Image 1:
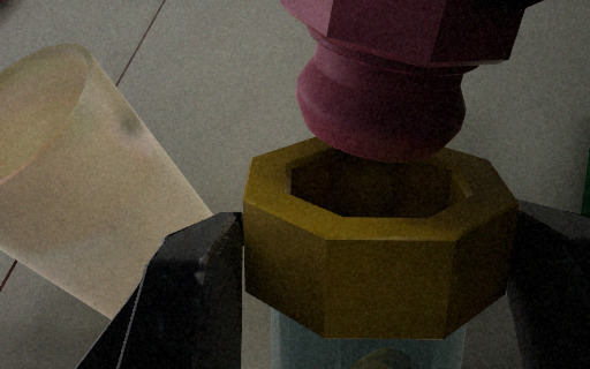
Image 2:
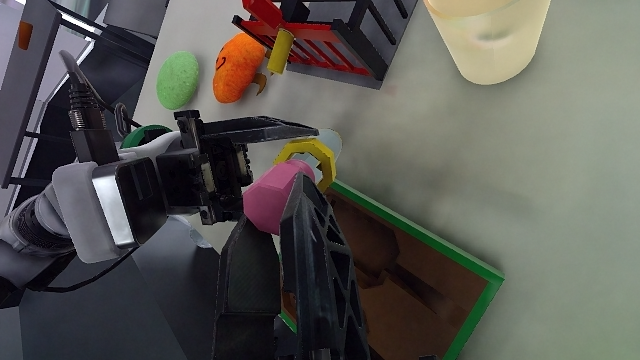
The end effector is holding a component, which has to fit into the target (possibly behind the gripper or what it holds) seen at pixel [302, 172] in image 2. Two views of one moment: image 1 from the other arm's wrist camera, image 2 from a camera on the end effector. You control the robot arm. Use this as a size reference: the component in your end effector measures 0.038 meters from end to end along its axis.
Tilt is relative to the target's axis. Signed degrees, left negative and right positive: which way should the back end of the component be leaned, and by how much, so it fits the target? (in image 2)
+6°
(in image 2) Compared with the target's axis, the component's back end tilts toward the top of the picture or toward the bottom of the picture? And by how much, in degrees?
down, 9°
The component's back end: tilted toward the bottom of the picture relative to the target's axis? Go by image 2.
yes
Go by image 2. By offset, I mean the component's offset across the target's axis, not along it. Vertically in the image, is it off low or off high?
High
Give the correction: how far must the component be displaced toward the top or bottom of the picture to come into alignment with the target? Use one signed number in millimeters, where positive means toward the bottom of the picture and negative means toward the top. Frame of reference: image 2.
+1 mm
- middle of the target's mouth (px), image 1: [375, 177]
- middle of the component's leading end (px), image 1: [372, 128]
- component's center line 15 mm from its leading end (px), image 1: [399, 18]
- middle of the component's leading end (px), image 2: [299, 174]
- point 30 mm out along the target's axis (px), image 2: [287, 190]
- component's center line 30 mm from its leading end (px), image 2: [276, 202]
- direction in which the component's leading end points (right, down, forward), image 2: [0.29, -0.46, 0.84]
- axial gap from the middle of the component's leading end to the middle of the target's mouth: 7 mm
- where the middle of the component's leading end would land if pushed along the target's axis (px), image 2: [302, 170]
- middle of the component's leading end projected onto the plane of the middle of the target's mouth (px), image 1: [370, 178]
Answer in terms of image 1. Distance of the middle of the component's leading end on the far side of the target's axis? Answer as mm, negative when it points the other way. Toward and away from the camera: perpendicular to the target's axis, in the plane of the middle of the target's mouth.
0
